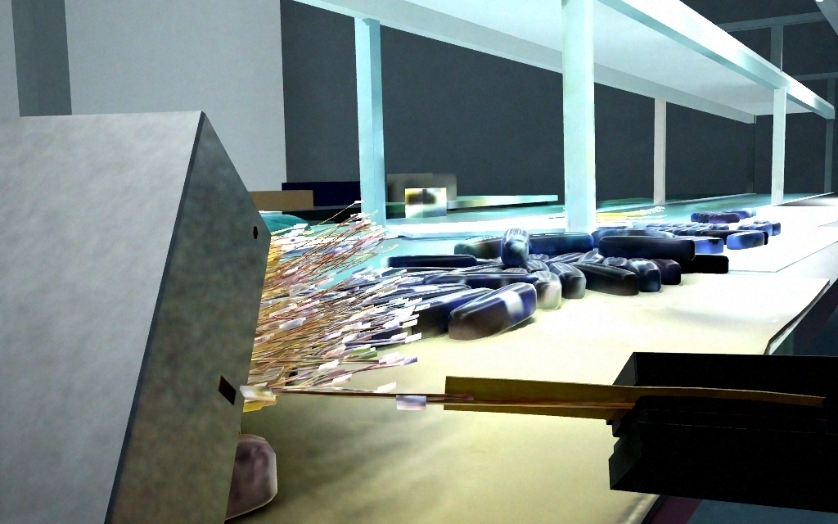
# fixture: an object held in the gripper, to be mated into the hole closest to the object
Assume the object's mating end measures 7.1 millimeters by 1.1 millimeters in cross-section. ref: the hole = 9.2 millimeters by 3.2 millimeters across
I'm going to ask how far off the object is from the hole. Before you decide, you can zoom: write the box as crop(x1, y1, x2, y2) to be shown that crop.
crop(200, 320, 400, 520)
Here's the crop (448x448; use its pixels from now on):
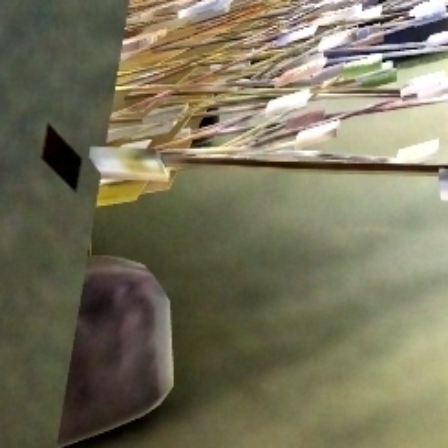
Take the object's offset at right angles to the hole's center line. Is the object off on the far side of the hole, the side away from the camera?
Yes
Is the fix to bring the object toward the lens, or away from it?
Toward the lens, 2.0 mm.
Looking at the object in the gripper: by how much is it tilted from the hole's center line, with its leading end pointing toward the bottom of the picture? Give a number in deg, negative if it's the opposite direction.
-1
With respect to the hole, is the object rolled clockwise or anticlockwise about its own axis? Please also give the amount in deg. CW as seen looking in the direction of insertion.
anticlockwise, 2 degrees
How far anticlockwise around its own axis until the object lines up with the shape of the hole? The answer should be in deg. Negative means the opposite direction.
-2
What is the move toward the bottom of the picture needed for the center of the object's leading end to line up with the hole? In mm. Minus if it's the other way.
-0.4
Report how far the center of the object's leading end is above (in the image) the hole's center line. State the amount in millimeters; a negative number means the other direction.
-0.4
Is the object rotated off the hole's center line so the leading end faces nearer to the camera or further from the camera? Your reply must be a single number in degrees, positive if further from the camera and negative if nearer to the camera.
-5
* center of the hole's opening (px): [62, 158]
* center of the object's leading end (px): [96, 163]
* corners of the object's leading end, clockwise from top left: [88, 146], [106, 168], [104, 179], [87, 156]
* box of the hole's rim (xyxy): [42, 124, 80, 190]
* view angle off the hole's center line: 69 degrees
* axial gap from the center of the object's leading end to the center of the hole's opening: 2.7 mm
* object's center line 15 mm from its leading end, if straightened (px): [252, 165]
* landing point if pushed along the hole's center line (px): [69, 162]
